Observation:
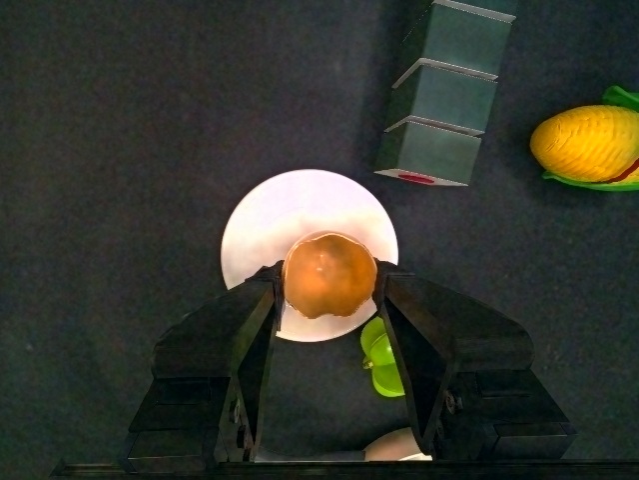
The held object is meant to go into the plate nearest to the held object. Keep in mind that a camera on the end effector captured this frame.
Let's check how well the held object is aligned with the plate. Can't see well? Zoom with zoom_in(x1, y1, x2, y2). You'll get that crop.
zoom_in(170, 90, 500, 420)
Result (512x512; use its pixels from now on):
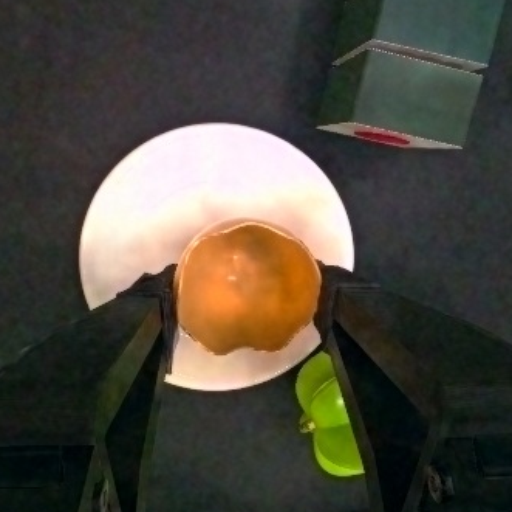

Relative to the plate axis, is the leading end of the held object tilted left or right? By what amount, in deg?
4.3° left

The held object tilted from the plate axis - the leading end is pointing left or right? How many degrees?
4.3° left

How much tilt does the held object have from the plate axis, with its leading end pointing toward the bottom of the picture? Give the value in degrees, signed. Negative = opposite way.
-10.8

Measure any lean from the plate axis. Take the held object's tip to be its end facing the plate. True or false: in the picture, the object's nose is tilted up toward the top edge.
True

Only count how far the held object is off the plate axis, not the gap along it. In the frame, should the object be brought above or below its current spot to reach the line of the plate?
Below

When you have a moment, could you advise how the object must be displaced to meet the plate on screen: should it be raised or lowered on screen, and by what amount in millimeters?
Lowered, 5 mm

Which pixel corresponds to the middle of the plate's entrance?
(218, 264)

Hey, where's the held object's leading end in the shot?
(233, 253)

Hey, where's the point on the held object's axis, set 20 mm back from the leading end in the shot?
(243, 280)

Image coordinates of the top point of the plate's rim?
(217, 137)

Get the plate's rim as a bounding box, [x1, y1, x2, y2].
[92, 139, 337, 378]

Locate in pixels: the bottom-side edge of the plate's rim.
(218, 378)

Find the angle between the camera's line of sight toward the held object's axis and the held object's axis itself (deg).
26.2

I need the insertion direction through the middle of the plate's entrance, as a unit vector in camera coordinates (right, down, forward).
[-0.08, -0.19, 0.98]

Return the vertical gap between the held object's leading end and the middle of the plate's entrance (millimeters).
6

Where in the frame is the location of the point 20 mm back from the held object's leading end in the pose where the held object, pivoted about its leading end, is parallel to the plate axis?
(238, 269)

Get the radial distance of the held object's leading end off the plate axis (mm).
7
